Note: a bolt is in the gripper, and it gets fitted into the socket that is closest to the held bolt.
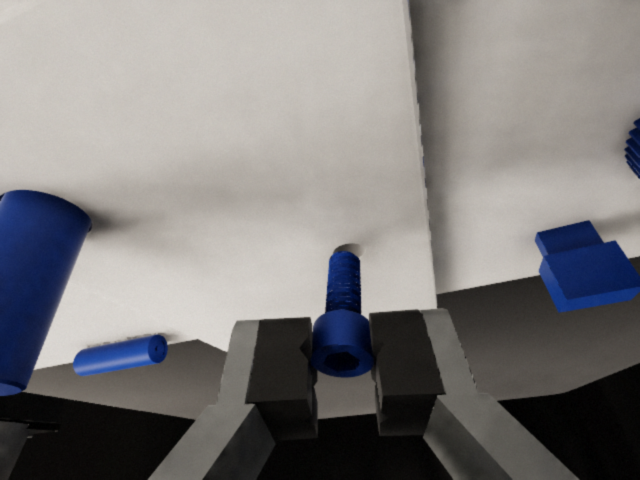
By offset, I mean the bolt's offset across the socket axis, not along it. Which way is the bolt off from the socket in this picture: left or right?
left
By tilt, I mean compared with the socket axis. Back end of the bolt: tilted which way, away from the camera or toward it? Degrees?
Toward the camera, 17°
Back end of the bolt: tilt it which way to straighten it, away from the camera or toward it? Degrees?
Away from the camera, 17°
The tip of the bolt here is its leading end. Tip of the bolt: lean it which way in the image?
Left
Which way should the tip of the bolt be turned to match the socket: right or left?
Left
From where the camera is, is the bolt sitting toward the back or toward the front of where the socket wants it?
front
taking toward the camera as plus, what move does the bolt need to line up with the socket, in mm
-7.0 mm
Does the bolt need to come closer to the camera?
No.
